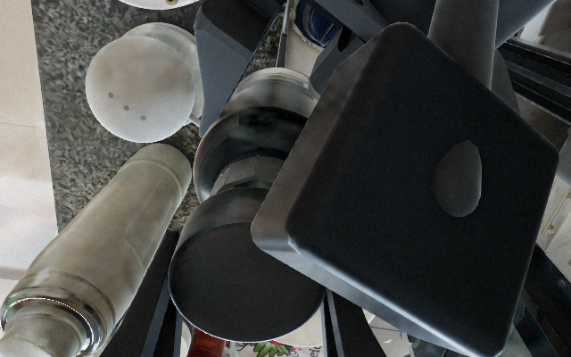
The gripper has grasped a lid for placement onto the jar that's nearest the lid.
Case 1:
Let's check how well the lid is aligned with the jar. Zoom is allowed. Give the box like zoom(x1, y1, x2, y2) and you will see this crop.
zoom(120, 97, 380, 357)
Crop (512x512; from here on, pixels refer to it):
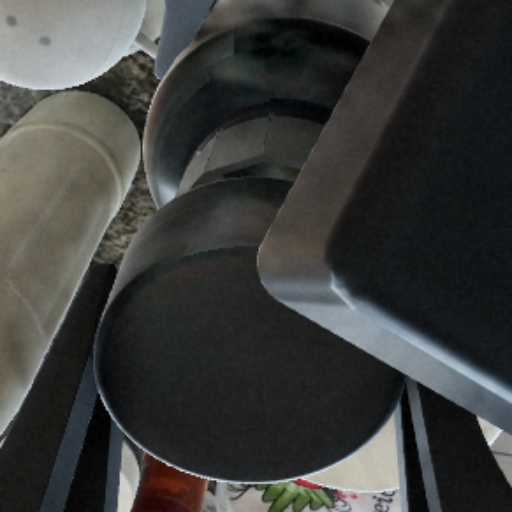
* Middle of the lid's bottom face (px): [259, 294]
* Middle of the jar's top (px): [276, 257]
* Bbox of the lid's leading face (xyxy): [120, 173, 394, 396]
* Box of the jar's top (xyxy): [162, 158, 388, 344]
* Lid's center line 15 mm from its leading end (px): [254, 354]
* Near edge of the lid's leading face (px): [276, 174]
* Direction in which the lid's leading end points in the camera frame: [-0.03, -0.46, 0.89]
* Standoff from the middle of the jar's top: 8.7 mm
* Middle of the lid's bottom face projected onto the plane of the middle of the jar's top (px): [264, 264]
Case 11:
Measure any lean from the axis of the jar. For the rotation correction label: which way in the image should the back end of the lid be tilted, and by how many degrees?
Left, 3°
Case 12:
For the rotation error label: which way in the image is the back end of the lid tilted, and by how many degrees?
Right, 3°
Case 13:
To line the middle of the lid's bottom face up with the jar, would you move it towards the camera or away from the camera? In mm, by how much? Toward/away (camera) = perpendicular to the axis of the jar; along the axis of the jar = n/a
1.8 mm towards
